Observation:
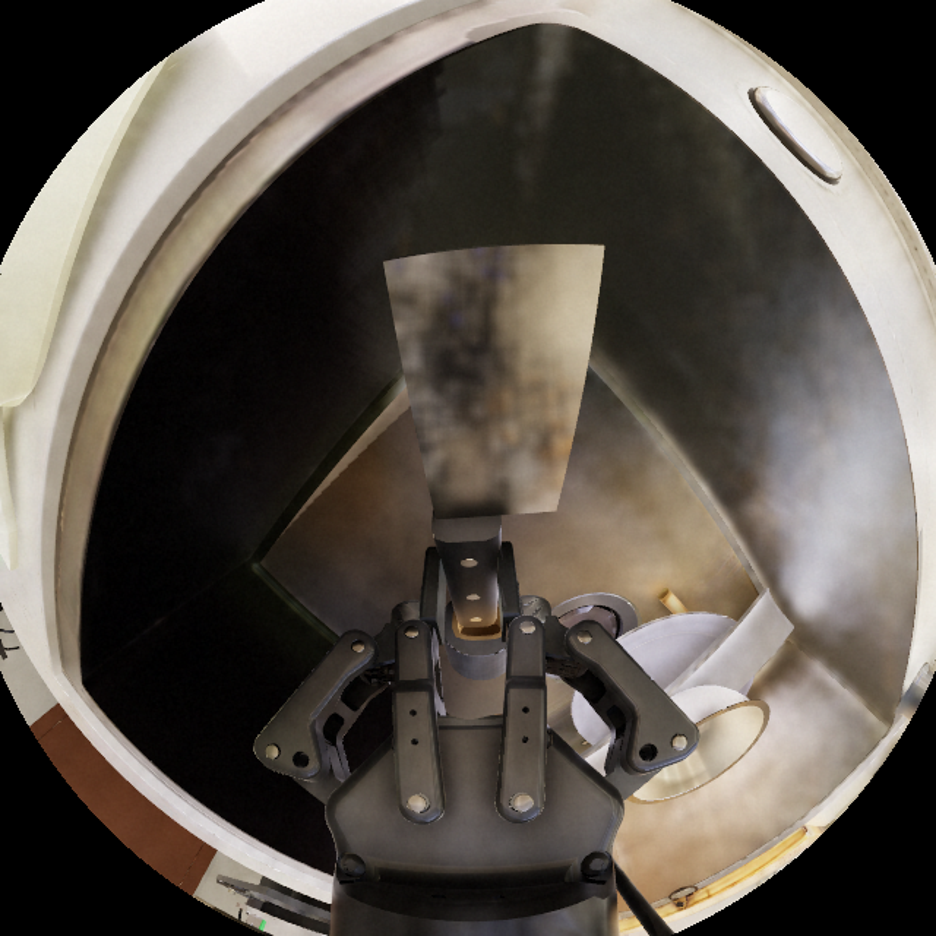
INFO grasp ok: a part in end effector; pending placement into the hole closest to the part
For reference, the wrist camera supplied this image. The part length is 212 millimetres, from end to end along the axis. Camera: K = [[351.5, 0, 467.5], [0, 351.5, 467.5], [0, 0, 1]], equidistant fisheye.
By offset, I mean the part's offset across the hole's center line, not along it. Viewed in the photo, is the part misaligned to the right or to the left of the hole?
Left
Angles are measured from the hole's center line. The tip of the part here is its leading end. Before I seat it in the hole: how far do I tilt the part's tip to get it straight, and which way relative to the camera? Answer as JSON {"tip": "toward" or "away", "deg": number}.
{"tip": "toward", "deg": 14}
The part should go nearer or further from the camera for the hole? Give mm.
Nearer, 4 mm.
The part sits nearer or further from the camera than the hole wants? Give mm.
Further, 4 mm.
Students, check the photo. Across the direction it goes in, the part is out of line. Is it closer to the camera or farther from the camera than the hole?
Farther
